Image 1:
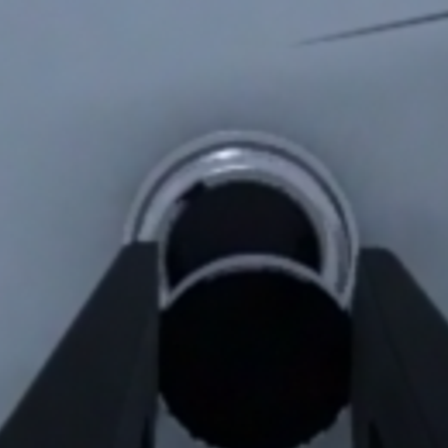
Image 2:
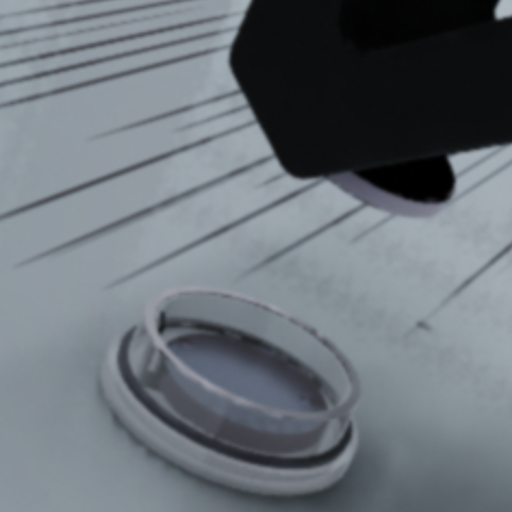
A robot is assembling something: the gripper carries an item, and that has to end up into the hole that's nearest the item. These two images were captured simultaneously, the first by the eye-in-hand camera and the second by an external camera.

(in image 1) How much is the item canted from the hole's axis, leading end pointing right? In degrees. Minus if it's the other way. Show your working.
Leading end at (254, 347)
10 mm back along its center line: (256, 405)
If it were straight, that would be at (259, 384)
The difference has a component of 2.3 px left
At about 11.25 px/mm, that's 2.3 / 11.25 = 0.2 mm
Its back end leans asin(0.2 / 10) = 1° that way, so its leading end points right
Final answer: +1

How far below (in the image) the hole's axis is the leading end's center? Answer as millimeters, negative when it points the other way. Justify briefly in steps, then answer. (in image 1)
Leading end at (254, 347), hole at (242, 262)
Gap along the axis ≈ 24.9 mm
Pushed straight in, it lands at (245, 278)
Its miss has a component of 16.3 px down in the image
Scale that way ≈ 8.4 px/mm
Offset = 16.3 / 8.4 = 1.9 mm
Final answer: +1.9

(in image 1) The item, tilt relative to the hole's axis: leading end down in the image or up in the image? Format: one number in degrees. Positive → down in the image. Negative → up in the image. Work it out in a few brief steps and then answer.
Leading end at (254, 347)
10 mm back along its center line: (256, 405)
If it were straight, that would be at (259, 384)
The difference has a component of 21.9 px down in the image
At about 11.39 px/mm, that's 21.9 / 11.39 = 1.9 mm
Its back end leans asin(1.9 / 10) = 11° that way, so its leading end points up in the image
Final answer: -11

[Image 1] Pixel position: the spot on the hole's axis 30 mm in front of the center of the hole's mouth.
(253, 343)

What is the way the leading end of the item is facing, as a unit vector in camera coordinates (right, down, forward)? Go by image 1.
[0.01, -0.16, 0.99]

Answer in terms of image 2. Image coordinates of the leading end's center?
(358, 158)

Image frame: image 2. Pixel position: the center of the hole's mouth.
(254, 349)

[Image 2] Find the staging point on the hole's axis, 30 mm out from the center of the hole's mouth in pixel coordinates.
(361, 105)

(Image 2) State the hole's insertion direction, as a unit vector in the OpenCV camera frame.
[-0.37, 0.82, 0.43]

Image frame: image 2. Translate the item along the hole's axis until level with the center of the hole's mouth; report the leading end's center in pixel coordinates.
(269, 358)

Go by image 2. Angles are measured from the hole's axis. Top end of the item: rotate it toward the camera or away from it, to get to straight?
Away

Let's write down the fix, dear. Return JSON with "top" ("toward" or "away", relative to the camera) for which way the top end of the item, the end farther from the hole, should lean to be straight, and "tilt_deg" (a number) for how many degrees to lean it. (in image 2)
{"top": "away", "tilt_deg": 6}
